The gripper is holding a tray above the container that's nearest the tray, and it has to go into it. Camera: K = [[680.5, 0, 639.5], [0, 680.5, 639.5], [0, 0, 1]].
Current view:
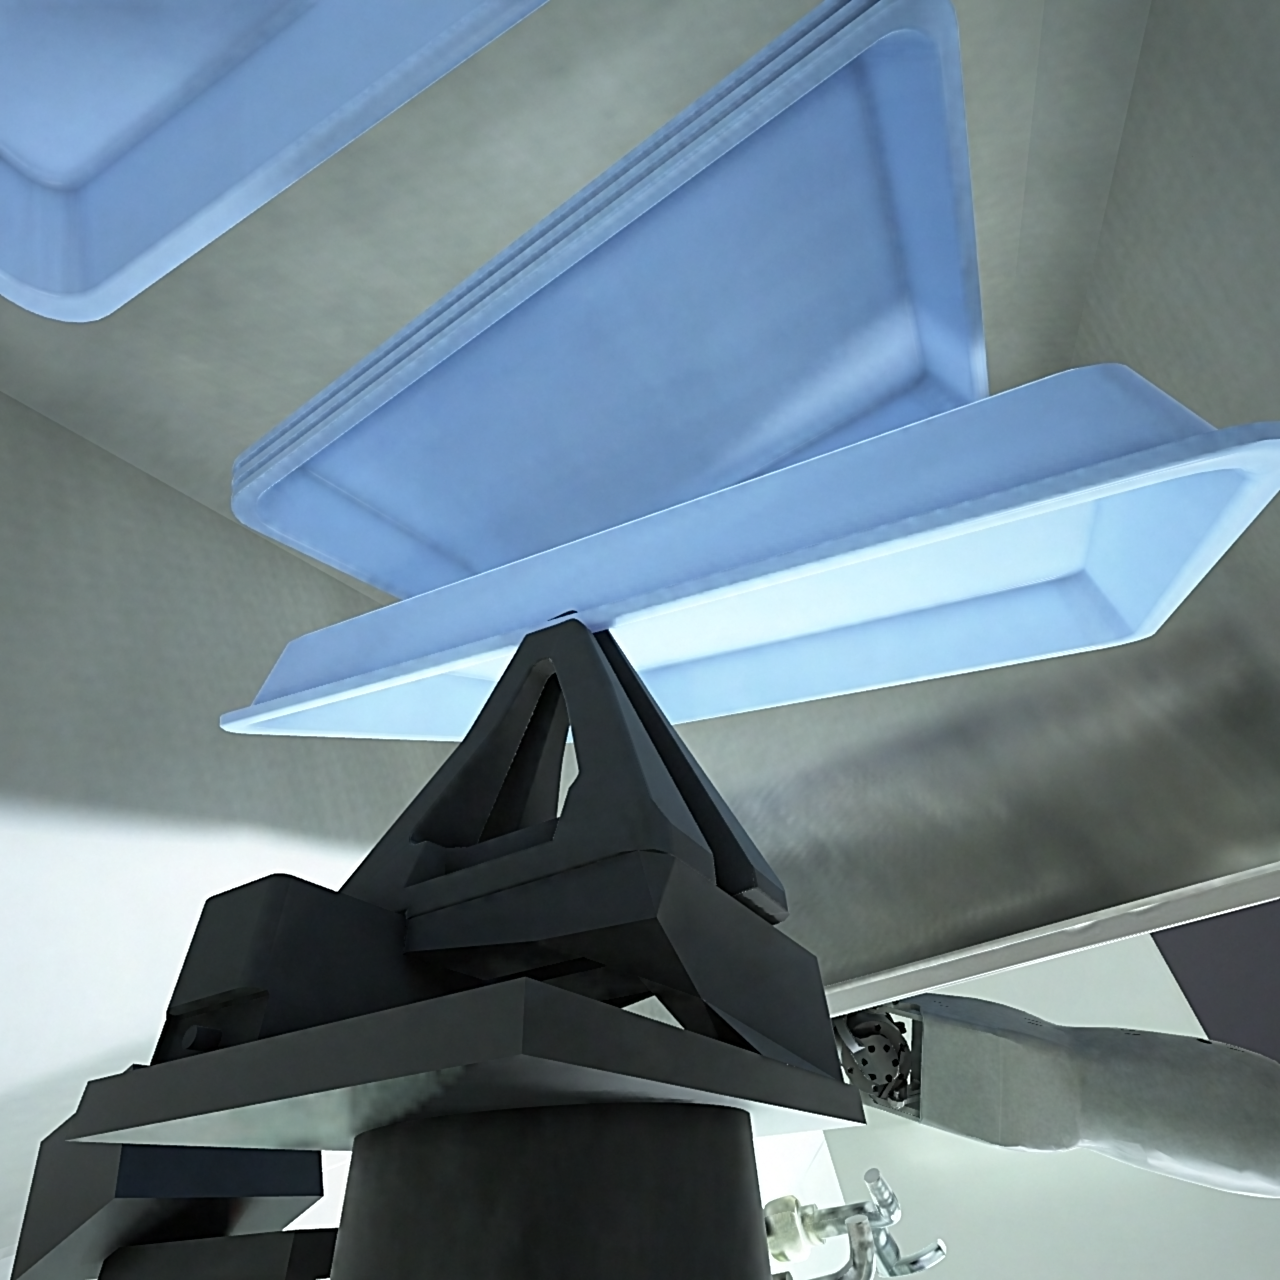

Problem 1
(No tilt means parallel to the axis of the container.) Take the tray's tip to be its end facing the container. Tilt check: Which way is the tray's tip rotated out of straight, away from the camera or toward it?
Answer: The tip is rotated 12° toward the camera.

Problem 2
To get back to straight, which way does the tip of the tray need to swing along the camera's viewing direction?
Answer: Away from the camera

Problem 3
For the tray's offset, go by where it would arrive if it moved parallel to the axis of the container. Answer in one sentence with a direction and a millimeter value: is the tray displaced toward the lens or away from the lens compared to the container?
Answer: It is displaced 8.3 mm toward the lens.

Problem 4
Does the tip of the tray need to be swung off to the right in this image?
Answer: No.

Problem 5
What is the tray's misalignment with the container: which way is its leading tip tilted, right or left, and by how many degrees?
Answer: Right, 10 degrees

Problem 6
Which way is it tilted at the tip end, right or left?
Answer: right
